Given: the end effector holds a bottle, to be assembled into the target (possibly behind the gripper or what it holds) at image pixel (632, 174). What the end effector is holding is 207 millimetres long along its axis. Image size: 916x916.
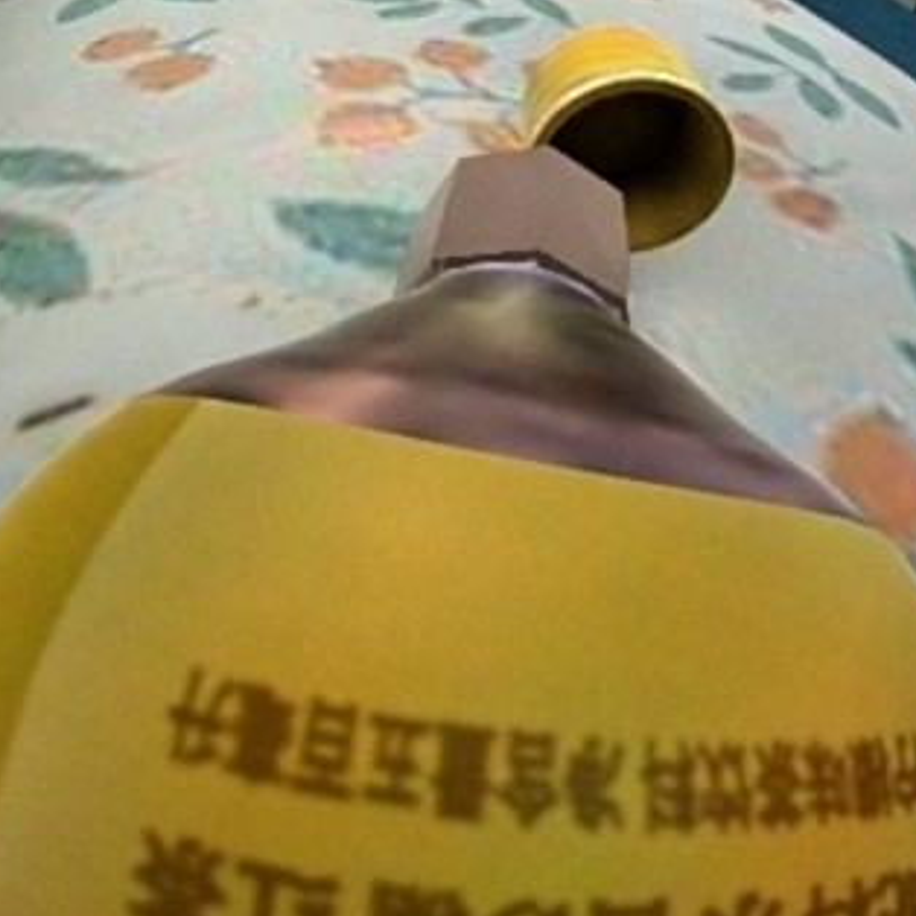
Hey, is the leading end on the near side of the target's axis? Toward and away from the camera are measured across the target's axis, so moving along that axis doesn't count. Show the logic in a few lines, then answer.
Leading end at [525, 237], target at [632, 174]
Gap along the axis ≈ 17.7 mm
Pushed straight in, it lands at [516, 158]
Its miss has a component of 39.5 px to the near side
Scale that way ≈ 5.59 px/mm
Offset = 39.5 / 5.59 = 7.1 mm
Final answer: Yes

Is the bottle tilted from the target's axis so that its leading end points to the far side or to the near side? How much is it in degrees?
4 degrees to the far side

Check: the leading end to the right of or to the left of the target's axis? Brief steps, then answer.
Leading end at [525, 237], target at [632, 174]
Gap along the axis ≈ 17.7 mm
Pushed straight in, it lands at [516, 158]
Its miss has a component of 110.1 px left
Scale that way ≈ 6.86 px/mm
Offset = 110.1 / 6.86 = 16.0 mm
Final answer: Left

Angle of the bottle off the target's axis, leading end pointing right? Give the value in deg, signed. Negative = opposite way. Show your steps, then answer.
Leading end at [525, 237]
50 mm back along its center line: [468, 641]
If it were straight, that would be at [563, 651]
The difference has a component of 84.3 px left
At about 12.37 px/mm, that's 84.3 / 12.37 = 6.8 mm
Its back end leans asin(6.8 / 50) = 8° that way, so its leading end points right
Final answer: 8

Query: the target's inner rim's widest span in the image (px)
187

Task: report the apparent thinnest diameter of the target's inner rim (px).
151

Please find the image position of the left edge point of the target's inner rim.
[539, 193]

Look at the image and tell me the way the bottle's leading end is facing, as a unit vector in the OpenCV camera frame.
[0.12, -0.75, 0.65]

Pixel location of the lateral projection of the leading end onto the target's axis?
[657, 252]
